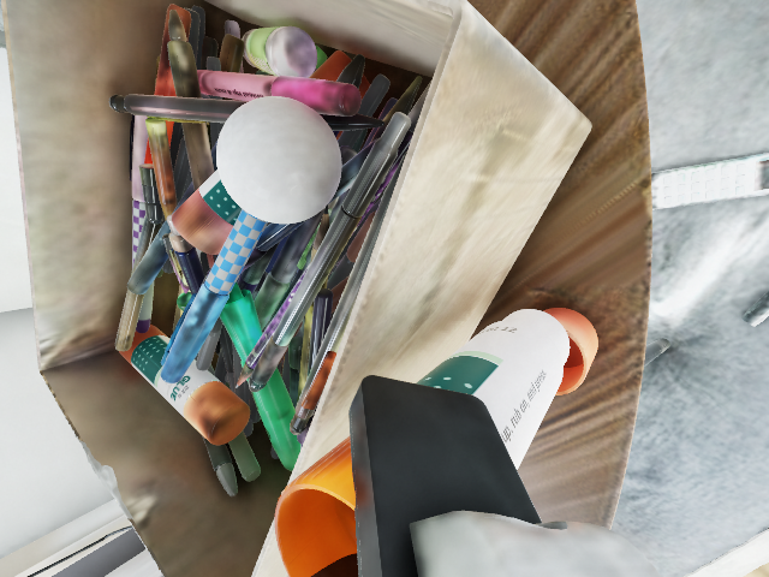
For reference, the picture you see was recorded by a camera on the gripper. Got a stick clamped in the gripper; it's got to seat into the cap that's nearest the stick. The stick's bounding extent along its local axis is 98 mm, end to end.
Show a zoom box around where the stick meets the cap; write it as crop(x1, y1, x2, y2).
crop(420, 240, 590, 410)
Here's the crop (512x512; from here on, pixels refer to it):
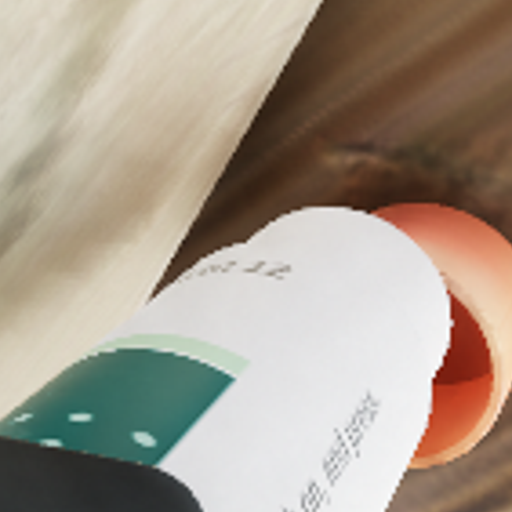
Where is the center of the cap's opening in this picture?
(378, 360)
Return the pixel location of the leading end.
(336, 309)
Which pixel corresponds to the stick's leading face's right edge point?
(450, 332)
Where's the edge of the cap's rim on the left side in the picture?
(273, 335)
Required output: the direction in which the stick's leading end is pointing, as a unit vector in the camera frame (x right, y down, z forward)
[0.57, -0.20, 0.80]
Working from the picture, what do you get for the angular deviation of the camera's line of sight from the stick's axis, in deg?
24°
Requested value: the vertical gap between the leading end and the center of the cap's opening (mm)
6.1 mm
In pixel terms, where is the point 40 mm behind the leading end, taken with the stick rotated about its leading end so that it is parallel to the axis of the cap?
(199, 454)
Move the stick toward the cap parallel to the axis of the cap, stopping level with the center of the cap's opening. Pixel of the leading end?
(351, 292)
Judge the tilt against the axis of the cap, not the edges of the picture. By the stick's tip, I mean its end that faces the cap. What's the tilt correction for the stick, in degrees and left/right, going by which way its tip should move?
2° right
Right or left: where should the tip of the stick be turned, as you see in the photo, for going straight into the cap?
right
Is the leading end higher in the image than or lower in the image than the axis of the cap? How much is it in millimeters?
Higher, 7.5 mm
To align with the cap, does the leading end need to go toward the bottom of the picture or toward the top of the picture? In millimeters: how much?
Down, 7.5 mm
